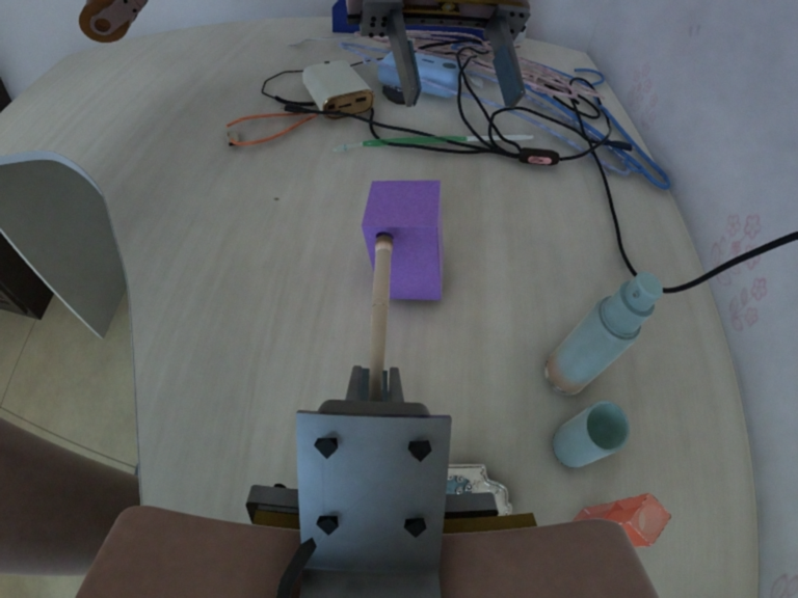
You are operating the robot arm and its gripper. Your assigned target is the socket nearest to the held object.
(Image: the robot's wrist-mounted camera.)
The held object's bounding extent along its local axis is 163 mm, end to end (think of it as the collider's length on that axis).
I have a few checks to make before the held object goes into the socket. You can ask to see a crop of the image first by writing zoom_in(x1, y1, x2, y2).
zoom_in(330, 180, 440, 290)
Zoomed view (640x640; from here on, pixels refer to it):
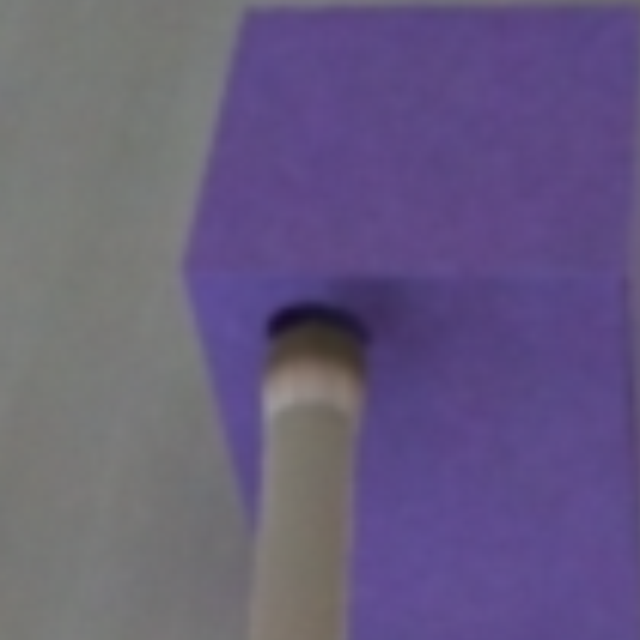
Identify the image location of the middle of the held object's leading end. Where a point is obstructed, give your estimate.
(317, 336)
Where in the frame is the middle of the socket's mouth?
(318, 333)
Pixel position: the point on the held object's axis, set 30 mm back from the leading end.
(302, 565)
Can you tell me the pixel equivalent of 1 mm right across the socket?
9.6
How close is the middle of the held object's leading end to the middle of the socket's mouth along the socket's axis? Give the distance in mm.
6.2 mm
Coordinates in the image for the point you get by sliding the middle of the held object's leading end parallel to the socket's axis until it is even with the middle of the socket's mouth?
(325, 292)
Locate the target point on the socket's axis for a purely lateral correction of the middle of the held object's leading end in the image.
(310, 378)
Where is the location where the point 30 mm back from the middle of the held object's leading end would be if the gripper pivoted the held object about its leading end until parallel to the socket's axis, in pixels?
(275, 575)
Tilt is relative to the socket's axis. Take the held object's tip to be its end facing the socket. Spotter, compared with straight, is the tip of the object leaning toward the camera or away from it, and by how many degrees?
Away from the camera, 4°
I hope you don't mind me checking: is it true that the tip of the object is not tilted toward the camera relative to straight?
Yes
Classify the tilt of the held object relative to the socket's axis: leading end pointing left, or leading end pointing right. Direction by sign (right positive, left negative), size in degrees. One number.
-4
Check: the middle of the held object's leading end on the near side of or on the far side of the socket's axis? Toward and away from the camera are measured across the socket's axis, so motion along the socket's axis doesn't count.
near side
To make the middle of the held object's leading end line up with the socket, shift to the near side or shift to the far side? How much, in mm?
far side, 6.5 mm
